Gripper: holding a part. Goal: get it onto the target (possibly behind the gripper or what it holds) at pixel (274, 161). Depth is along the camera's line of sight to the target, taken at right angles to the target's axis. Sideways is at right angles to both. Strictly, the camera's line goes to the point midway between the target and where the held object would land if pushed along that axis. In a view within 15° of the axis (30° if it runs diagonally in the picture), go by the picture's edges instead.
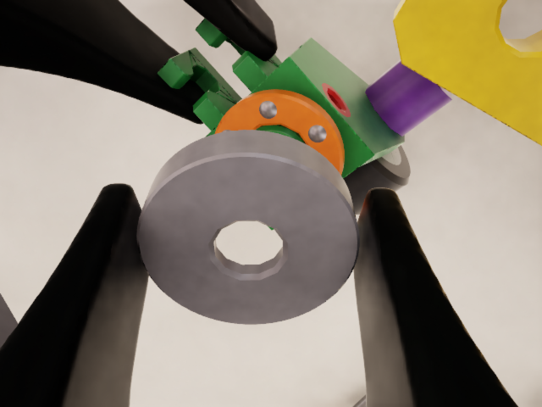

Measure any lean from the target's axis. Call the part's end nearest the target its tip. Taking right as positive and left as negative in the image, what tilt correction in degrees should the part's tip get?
16°

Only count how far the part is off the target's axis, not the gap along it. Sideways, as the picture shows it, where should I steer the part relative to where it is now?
Further left

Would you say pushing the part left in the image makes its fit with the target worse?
No

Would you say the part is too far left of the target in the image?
No
